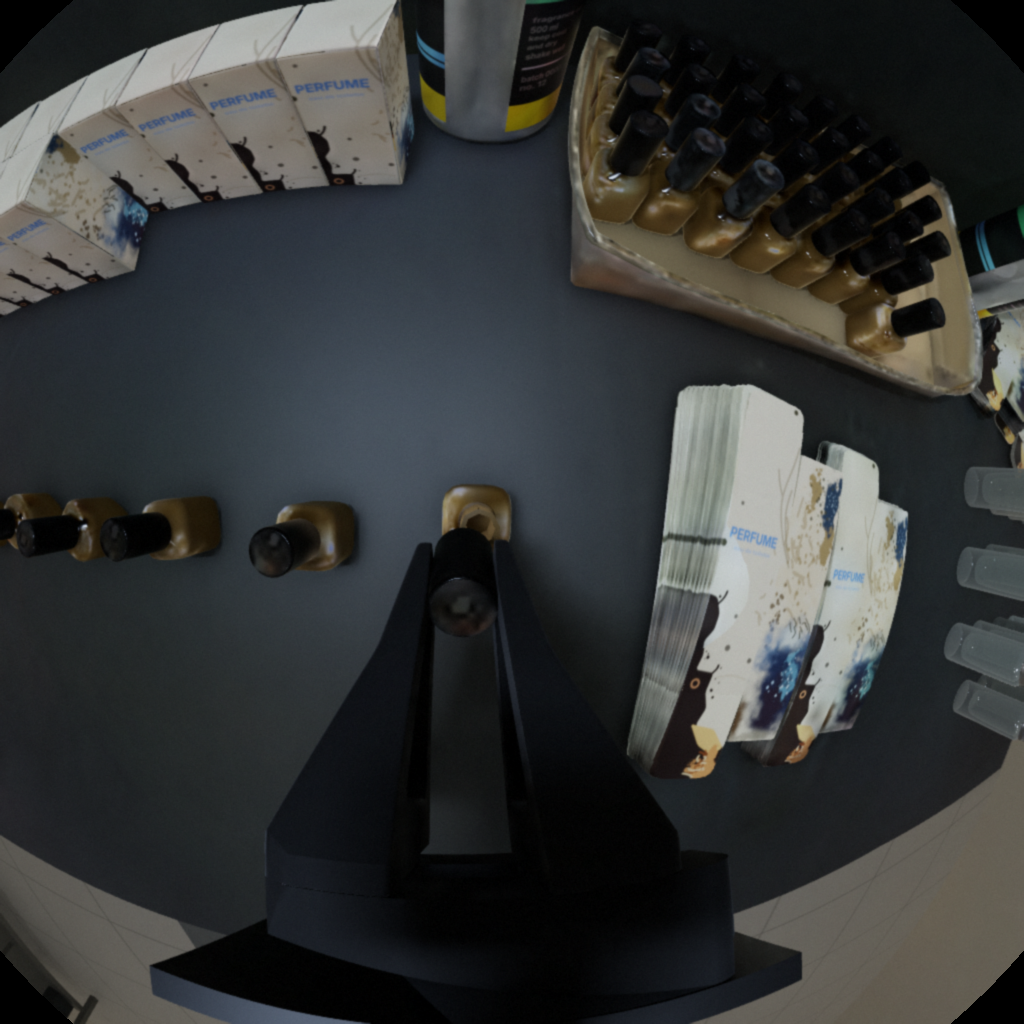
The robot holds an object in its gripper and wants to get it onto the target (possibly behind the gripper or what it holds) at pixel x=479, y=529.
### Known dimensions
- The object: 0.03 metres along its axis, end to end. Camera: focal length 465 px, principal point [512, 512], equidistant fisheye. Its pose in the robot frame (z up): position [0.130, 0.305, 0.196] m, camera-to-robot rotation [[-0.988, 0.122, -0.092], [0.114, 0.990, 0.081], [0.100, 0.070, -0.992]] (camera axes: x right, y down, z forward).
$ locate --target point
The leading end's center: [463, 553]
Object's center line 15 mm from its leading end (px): [463, 578]
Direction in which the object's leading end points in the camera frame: [-0.09, -0.31, 0.95]
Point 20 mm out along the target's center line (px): [481, 537]
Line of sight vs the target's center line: 6°
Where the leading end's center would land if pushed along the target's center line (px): [463, 547]
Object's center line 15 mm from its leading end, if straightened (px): [463, 563]

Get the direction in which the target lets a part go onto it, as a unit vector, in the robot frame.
[0.00, 0.00, -1.00]

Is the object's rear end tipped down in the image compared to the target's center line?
Yes

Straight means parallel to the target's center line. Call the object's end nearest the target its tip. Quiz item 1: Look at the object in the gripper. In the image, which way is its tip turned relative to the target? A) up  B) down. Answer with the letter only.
A

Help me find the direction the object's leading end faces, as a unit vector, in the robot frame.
[-0.03, -0.24, -0.97]

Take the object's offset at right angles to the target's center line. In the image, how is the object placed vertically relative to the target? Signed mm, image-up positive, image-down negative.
-5.5 mm

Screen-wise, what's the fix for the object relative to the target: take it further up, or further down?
Take it further up on the screen.

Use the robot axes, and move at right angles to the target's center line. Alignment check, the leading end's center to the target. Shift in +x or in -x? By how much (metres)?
0.0052 m -x
